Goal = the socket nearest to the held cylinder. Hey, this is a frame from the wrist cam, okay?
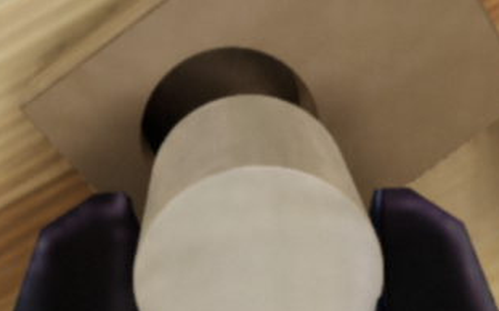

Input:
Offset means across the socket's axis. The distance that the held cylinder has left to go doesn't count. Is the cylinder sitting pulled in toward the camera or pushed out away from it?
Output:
Pushed out away from the camera, 3.3 mm.
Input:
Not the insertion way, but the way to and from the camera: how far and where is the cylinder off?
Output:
3.3 mm too far from the camera
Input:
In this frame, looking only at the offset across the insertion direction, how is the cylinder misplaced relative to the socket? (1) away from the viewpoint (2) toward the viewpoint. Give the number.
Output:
1
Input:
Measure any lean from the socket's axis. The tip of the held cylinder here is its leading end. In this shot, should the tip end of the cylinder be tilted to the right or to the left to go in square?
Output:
It should be tilted to the left.
